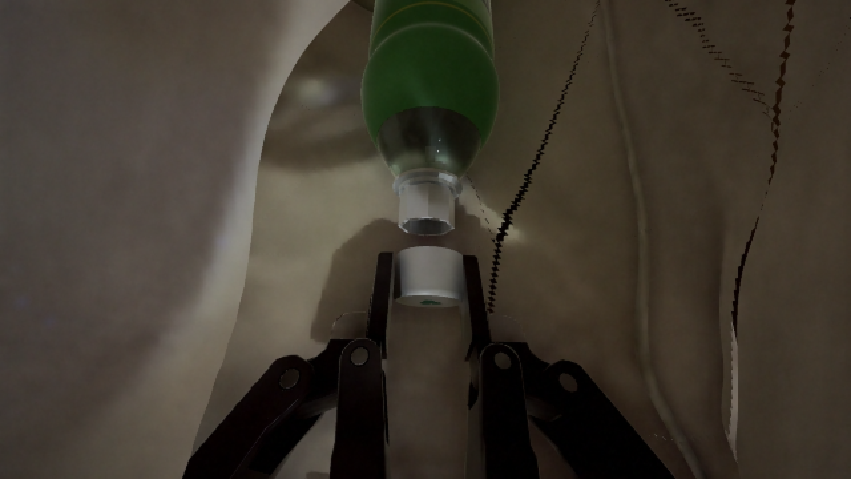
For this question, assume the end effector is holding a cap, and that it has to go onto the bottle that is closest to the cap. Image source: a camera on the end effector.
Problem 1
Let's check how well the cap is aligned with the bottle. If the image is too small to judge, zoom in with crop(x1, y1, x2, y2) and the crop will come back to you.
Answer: crop(360, 200, 510, 350)
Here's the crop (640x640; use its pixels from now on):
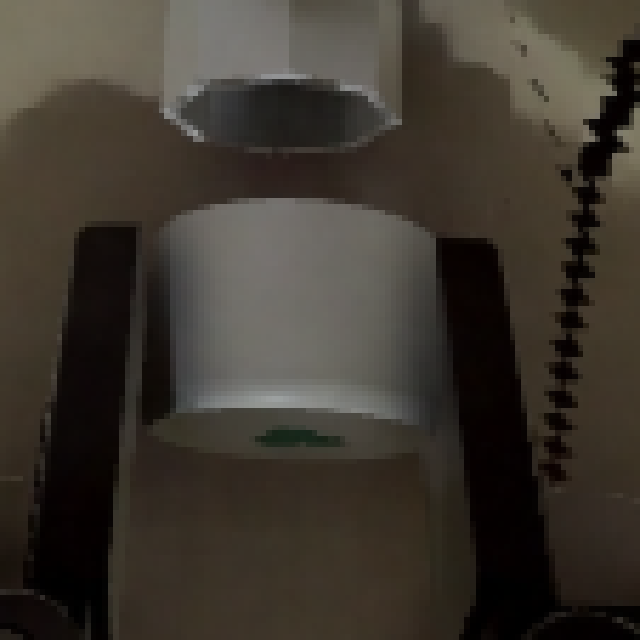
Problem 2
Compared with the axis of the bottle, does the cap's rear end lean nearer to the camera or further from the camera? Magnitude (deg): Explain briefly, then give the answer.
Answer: If it were straight, the cap would be seen about 77° from end-on
It's seen about 71° from end-on
Its rear end leans 77 - 71 = 6° nearer to the camera, so its leading end points further from the camera
=> 6° nearer
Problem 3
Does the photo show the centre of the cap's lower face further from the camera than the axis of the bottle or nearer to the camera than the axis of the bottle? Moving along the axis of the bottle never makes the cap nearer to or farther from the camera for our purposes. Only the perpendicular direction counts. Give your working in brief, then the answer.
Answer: Leading end at [296, 253], bottle at [280, 118]
Gap along the axis ≈ 12.9 mm
Pushed straight on, it lands at [300, 136]
Its miss has a component of 16.9 px further from the camera
Scale that way ≈ 3.2 px/mm
Offset = 16.9 / 3.2 = 5.3 mm
=> Further
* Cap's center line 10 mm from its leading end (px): [293, 346]
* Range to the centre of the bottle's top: 11.6 cm
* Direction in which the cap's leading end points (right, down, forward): [0.04, -0.91, 0.40]
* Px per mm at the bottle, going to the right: 9.7
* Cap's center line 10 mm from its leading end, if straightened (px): [293, 348]
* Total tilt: 6°
